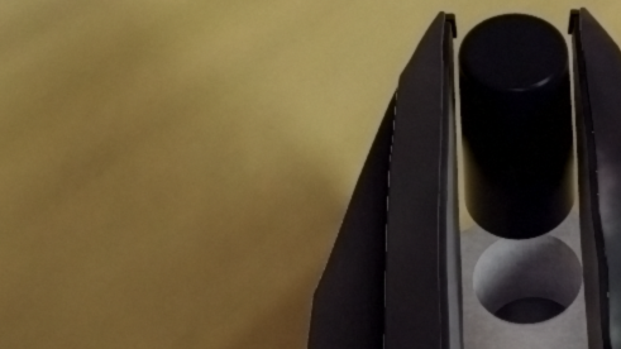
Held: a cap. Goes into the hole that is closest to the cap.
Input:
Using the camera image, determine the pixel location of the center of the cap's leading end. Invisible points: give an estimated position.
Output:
[520, 192]
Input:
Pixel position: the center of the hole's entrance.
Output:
[527, 275]
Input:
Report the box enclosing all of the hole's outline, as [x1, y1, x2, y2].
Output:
[472, 232, 582, 323]
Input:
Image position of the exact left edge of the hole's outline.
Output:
[472, 280]
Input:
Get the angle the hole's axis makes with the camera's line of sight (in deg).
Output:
36°
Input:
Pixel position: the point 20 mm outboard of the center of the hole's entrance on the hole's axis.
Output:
[522, 192]
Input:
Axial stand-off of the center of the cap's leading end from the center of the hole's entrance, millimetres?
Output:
19.8 mm
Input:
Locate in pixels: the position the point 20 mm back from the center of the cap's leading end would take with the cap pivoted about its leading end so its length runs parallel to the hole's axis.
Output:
[513, 92]
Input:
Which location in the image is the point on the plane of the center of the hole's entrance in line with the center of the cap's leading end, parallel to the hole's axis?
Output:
[525, 274]
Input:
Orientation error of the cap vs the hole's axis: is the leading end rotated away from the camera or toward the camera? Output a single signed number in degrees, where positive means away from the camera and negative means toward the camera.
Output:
6
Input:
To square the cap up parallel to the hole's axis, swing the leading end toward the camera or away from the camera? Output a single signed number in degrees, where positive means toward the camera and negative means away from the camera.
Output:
6
